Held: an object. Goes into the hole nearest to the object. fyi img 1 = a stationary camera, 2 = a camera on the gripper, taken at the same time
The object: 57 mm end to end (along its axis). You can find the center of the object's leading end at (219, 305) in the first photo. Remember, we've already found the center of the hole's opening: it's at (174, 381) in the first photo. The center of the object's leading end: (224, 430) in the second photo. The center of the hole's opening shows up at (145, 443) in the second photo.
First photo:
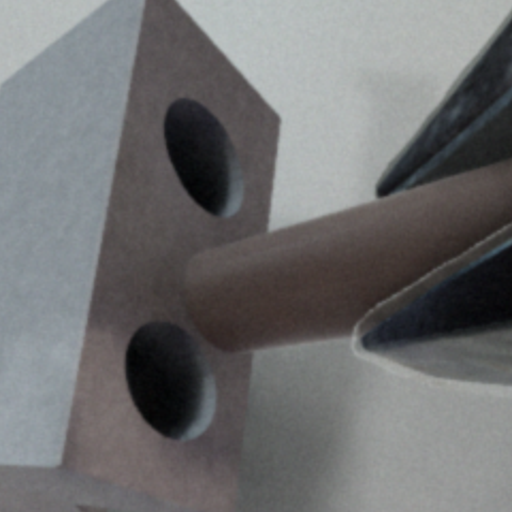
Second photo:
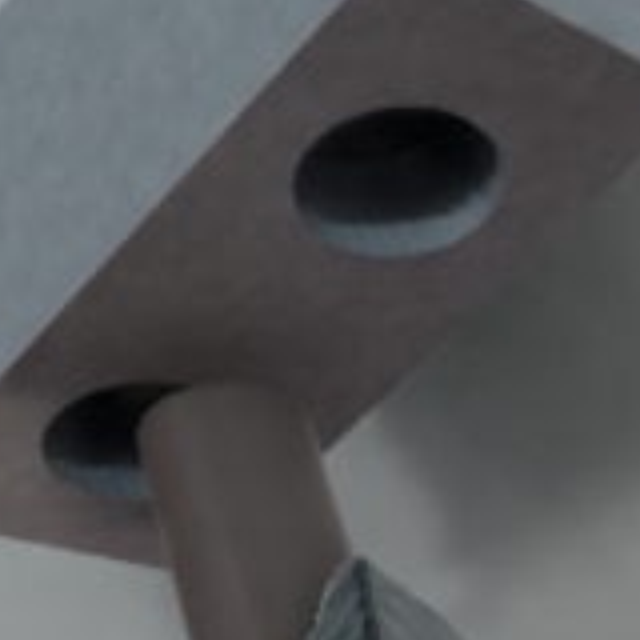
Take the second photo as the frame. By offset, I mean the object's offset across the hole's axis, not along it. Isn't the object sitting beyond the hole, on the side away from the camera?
No
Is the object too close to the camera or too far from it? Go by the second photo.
Too close
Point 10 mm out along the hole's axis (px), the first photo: (241, 374)
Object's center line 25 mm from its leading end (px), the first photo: (445, 256)
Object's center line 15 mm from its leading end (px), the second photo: (272, 588)
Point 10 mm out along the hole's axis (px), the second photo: (173, 540)
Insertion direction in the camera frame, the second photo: [-0.27, -0.67, 0.69]
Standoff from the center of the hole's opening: 6.0 mm
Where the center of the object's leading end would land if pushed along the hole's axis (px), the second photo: (205, 373)
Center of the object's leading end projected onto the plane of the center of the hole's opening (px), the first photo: (180, 313)
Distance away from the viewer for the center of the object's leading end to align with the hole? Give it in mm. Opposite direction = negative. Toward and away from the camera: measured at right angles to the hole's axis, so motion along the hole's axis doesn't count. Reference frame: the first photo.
-3.5
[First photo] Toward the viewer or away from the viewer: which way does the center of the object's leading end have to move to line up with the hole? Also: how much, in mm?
Toward, 3.5 mm
